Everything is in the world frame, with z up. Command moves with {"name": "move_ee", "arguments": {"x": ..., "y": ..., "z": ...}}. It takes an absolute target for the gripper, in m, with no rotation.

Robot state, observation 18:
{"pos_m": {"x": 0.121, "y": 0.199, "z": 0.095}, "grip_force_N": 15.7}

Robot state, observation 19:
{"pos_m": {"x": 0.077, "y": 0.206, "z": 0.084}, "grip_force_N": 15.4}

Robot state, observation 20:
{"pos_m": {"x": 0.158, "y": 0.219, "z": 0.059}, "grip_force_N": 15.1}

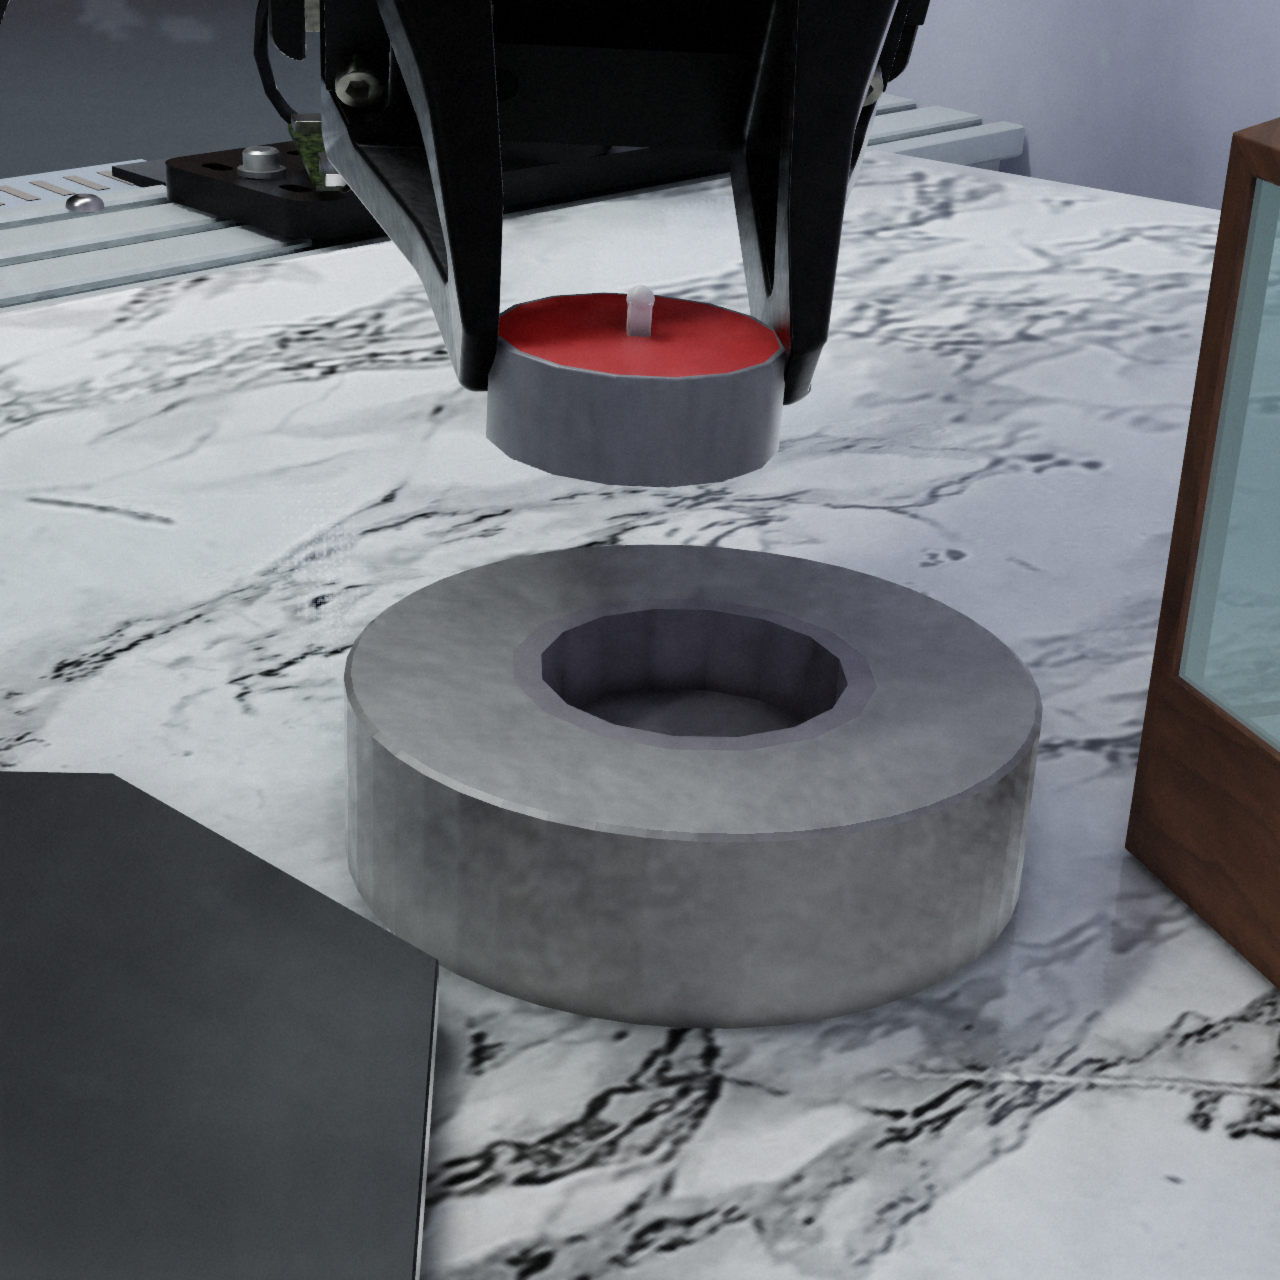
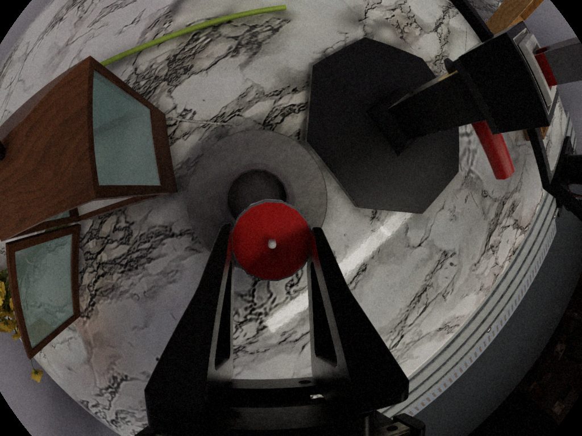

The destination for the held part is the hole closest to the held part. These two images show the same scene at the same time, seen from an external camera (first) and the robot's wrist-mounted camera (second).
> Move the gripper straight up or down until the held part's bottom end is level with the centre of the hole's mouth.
{"name": "move_ee", "arguments": {"x": 0.158, "y": 0.219, "z": 0.033}}

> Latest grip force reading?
15.1 N

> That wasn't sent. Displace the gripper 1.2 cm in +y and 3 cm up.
{"name": "move_ee", "arguments": {"x": 0.158, "y": 0.231, "z": 0.089}}
